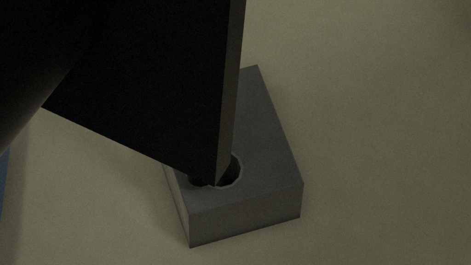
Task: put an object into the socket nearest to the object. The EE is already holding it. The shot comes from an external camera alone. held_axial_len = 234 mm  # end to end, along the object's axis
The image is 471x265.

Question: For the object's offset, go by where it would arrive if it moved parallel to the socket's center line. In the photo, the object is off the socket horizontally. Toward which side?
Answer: The left side
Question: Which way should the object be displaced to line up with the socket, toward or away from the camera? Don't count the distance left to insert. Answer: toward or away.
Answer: away
